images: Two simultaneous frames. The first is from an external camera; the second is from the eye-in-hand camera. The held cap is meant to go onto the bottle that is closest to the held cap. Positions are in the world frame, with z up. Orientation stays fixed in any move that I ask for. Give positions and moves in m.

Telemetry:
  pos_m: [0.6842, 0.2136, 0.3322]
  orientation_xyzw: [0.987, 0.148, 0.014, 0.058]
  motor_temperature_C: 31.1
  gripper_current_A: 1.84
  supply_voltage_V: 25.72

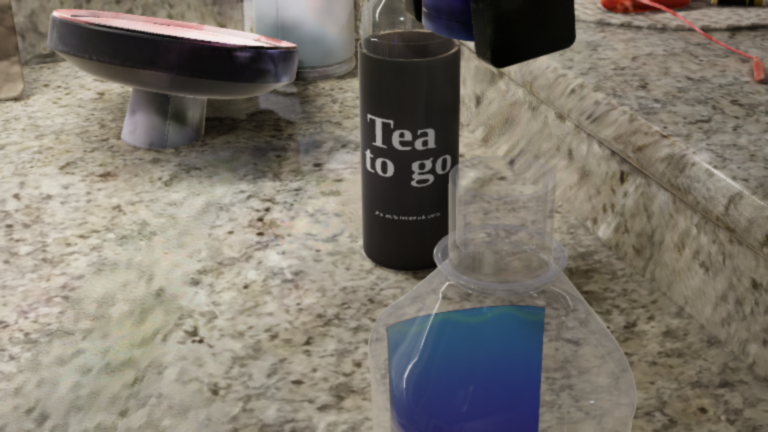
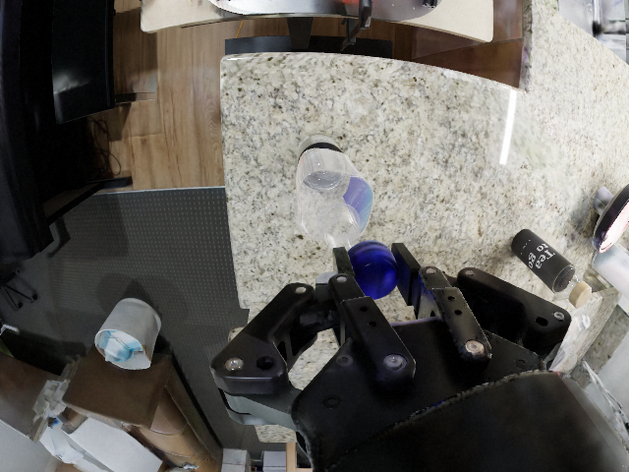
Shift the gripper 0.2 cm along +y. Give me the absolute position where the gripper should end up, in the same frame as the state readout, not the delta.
[0.6842, 0.2156, 0.3322]
